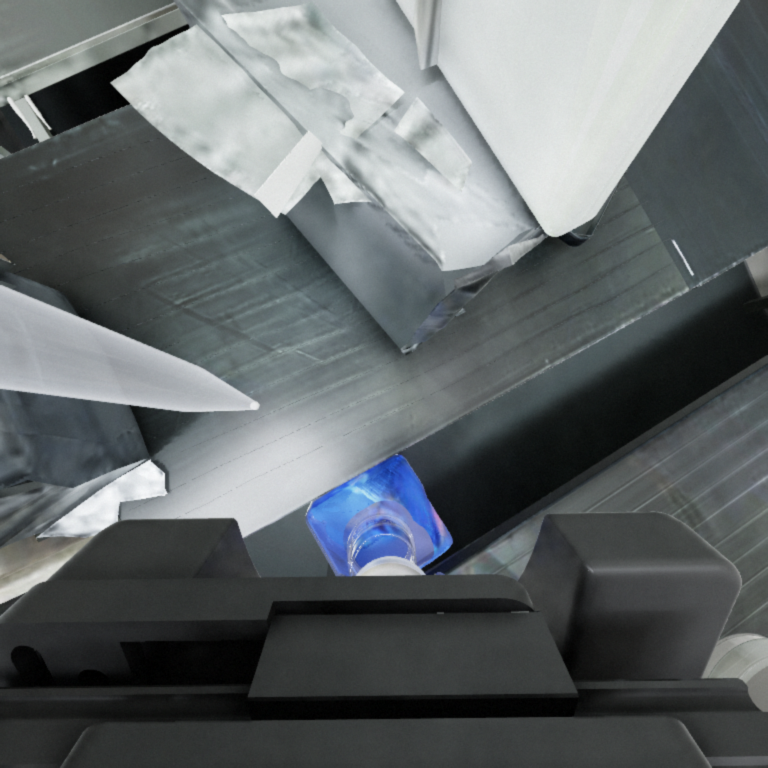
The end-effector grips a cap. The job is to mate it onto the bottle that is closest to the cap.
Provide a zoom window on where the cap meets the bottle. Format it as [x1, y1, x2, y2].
[270, 500, 500, 730]
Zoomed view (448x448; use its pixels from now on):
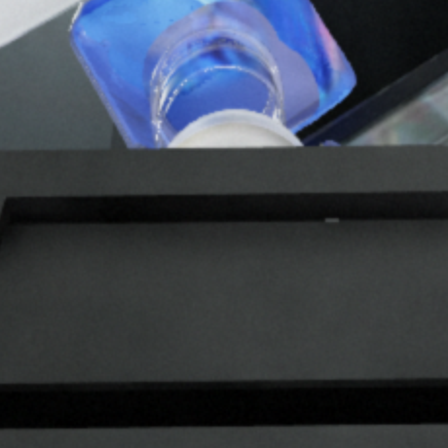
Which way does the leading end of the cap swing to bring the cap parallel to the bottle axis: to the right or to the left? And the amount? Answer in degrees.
2° left
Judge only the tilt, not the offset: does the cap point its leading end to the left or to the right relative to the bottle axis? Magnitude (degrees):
2° right
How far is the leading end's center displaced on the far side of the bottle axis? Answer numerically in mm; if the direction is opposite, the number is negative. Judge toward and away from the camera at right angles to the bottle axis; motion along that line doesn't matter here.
10
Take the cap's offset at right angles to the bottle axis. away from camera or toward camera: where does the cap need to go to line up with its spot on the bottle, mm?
toward camera, 10 mm
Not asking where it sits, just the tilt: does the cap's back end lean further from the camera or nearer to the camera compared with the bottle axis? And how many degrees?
19° nearer
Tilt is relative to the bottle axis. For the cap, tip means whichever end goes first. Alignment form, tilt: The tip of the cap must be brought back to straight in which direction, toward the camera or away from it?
The tip must be brought back 19° toward the camera.
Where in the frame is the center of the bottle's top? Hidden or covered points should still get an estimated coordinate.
(221, 132)
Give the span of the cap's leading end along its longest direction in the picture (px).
212
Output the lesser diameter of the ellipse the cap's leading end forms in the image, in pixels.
178
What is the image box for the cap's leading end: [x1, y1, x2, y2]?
[147, 109, 325, 320]
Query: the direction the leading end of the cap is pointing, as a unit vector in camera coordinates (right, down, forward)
[0.01, 0.40, 0.92]
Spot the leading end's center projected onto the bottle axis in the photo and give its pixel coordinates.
(228, 162)
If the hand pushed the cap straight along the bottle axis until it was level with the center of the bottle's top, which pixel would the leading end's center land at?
(228, 174)
